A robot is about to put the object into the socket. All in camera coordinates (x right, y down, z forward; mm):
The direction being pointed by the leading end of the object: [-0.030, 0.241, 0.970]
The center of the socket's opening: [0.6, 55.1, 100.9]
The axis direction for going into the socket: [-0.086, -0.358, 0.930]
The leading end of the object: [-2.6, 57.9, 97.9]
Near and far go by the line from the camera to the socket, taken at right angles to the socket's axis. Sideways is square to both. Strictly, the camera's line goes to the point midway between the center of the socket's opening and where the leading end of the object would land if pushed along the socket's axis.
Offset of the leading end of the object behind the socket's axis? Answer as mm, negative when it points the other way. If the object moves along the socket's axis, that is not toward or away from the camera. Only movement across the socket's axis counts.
+1.3
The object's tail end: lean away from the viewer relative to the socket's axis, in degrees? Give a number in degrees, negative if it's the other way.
-35
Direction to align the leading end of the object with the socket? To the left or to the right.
Right
